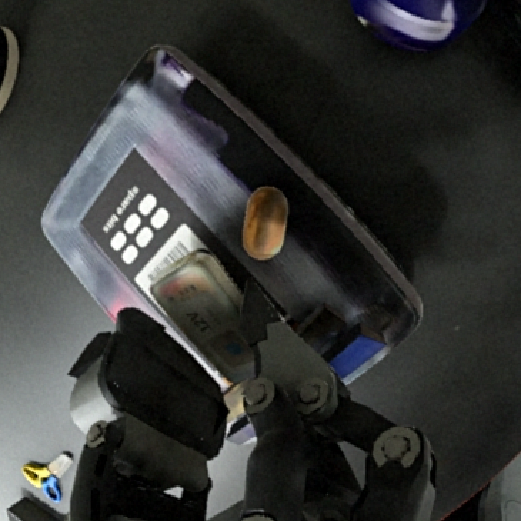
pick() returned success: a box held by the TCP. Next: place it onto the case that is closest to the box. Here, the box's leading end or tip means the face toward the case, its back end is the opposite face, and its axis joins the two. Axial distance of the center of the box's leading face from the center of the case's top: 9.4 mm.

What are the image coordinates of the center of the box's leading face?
(221, 313)
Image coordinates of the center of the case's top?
(196, 265)
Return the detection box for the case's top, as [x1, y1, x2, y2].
[29, 43, 426, 448]
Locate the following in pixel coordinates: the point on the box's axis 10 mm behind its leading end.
(216, 330)
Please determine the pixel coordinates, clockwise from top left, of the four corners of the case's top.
(153, 43), (426, 323), (239, 448), (29, 215)
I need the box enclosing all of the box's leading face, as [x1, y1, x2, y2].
[153, 241, 286, 369]
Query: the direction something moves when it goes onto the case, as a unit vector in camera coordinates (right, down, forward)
[0.27, -0.15, 0.95]
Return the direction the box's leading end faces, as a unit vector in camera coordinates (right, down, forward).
[0.18, -0.39, 0.90]
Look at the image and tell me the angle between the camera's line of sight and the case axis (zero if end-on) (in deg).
25
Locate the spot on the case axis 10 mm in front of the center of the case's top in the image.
(187, 272)
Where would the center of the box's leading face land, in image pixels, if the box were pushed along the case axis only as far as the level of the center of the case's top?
(228, 305)
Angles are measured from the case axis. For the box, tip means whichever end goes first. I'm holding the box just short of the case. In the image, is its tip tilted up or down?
Up
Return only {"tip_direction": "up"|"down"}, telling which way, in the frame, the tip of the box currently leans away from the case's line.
{"tip_direction": "up"}
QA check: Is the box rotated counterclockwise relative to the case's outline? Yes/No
No
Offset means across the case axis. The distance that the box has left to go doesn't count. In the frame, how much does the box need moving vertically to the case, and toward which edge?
15 mm, toward the top edge
